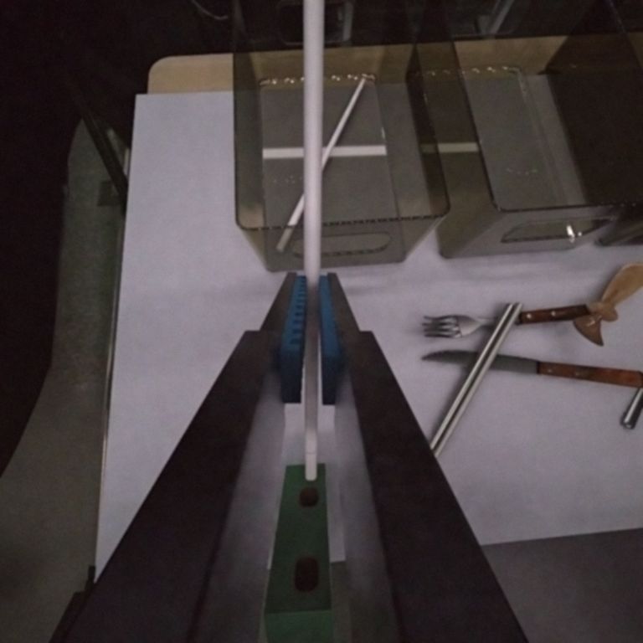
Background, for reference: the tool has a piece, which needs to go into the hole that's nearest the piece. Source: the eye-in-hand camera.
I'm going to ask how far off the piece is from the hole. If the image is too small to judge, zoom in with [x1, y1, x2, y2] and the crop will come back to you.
[250, 440, 360, 550]
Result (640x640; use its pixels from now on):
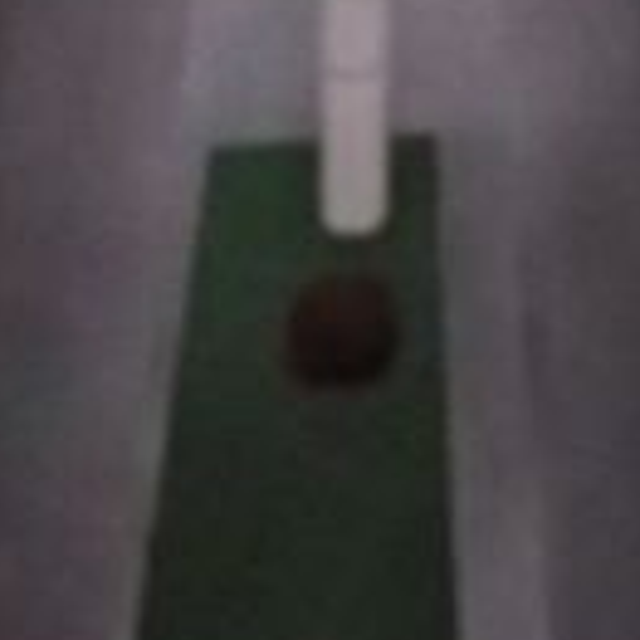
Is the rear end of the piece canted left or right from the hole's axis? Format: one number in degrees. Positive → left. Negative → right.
-3
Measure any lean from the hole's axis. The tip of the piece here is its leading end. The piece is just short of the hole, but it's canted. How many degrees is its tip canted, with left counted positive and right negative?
+3°
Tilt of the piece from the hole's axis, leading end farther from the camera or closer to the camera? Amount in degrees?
farther, 11 deg
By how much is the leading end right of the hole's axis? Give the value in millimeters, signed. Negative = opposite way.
2.3
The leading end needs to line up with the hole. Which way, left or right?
left
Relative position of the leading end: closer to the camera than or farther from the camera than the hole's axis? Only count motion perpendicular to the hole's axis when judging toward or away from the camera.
farther
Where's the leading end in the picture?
(353, 202)
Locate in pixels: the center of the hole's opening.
(342, 330)
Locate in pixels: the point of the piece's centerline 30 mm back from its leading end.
(354, 19)
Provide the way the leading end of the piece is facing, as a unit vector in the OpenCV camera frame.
[-0.02, 0.91, 0.42]
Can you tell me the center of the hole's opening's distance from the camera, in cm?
18.1 cm
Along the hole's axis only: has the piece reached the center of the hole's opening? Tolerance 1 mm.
no
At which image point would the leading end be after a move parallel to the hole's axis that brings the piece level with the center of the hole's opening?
(362, 314)
